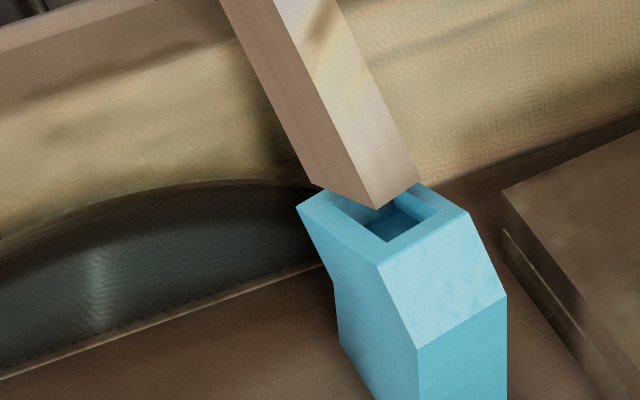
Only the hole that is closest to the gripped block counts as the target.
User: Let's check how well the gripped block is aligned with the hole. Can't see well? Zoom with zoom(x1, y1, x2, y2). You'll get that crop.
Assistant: zoom(160, 0, 540, 380)
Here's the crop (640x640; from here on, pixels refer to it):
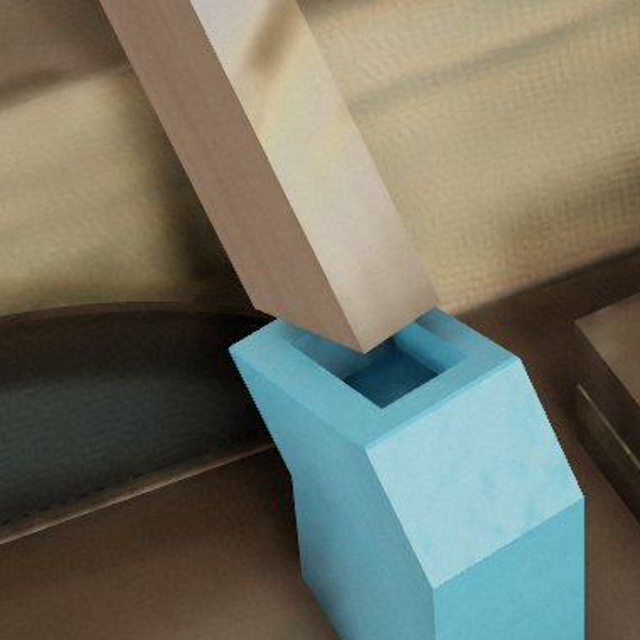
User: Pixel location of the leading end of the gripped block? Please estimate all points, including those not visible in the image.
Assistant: [345, 305]
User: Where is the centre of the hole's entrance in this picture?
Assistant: [377, 350]
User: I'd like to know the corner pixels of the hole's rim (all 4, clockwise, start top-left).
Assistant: [290, 344], [372, 295], [469, 356], [381, 409]
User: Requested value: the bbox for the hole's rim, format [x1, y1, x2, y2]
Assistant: [290, 295, 469, 409]
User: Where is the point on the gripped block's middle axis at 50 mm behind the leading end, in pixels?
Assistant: [221, 53]
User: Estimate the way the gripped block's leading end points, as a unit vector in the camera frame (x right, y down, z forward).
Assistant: [0.42, 0.83, 0.38]
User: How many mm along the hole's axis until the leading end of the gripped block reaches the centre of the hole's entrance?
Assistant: 4.8 mm
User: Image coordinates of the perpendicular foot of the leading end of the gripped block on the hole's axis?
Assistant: [365, 326]
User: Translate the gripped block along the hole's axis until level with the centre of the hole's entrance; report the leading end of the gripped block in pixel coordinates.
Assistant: [356, 328]
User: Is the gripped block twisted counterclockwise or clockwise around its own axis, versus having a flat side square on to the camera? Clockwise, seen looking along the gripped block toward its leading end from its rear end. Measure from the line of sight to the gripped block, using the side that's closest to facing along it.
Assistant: Counterclockwise
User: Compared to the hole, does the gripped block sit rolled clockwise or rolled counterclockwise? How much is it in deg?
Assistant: Counterclockwise, 6.4°
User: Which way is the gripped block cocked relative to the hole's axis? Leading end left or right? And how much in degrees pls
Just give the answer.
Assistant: Right, 0.5°
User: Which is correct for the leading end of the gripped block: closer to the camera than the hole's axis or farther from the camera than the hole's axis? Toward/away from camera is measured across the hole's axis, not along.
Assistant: Farther
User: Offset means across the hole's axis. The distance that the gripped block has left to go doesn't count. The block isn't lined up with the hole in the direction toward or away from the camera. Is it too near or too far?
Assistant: Too far
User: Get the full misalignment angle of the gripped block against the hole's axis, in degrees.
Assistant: 0.5°
